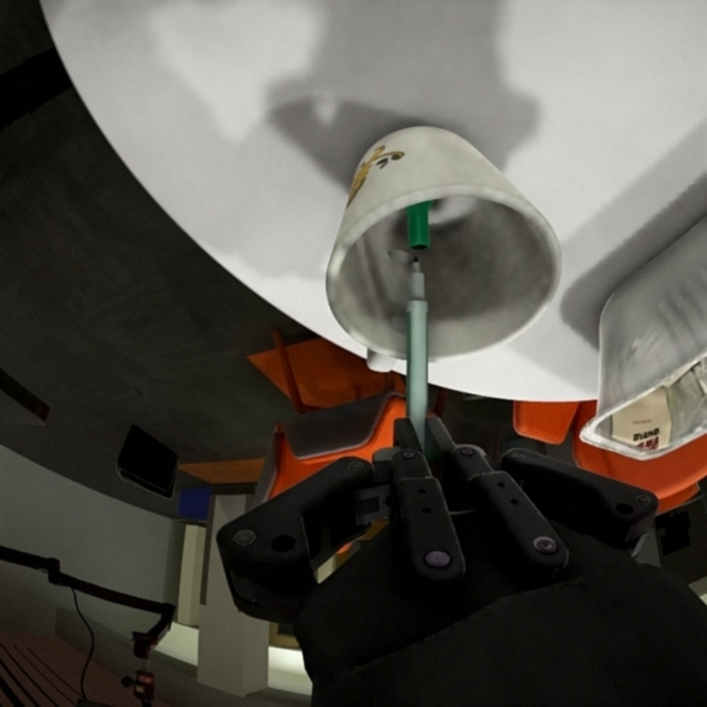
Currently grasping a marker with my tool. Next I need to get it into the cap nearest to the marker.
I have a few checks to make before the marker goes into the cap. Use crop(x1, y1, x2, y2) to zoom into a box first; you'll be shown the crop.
crop(350, 200, 470, 320)
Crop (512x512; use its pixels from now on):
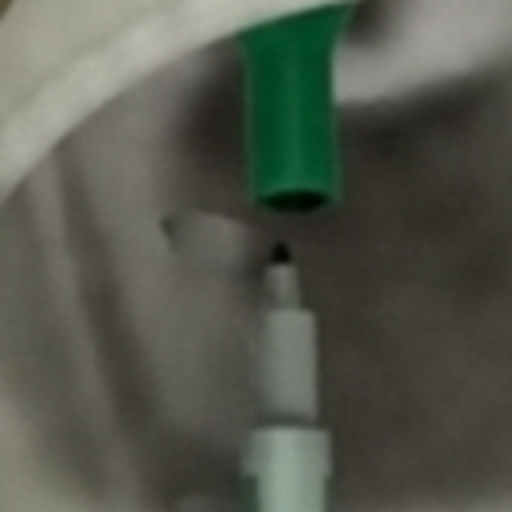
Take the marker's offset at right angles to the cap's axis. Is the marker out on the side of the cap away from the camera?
No
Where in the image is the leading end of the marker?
[280, 241]
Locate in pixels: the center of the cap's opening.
[295, 200]
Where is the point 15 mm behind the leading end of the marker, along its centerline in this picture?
[283, 374]
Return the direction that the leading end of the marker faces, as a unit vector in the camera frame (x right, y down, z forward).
[0.00, -1.00, -0.03]
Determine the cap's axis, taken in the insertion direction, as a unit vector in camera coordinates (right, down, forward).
[0.00, -1.00, 0.05]
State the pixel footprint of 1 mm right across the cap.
8.8
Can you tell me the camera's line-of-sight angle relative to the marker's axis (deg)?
76
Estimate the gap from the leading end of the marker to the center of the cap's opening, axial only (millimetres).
6.0
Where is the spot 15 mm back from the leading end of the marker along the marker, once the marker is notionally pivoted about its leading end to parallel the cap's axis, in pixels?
[285, 372]
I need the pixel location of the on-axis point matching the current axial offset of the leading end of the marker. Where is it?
[297, 250]
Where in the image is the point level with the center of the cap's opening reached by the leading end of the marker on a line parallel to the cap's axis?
[278, 190]
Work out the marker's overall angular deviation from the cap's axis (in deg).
5
